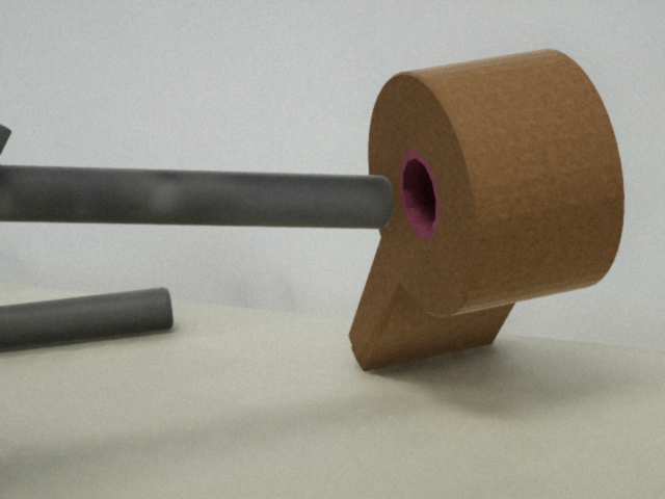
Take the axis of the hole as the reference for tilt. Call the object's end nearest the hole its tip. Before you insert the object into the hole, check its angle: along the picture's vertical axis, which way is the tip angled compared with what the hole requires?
Down

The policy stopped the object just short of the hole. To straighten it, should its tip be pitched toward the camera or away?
Its tip should be pitched away from the camera.

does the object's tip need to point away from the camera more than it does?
yes

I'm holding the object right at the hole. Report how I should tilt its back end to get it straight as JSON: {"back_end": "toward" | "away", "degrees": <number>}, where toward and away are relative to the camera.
{"back_end": "toward", "degrees": 2.0}
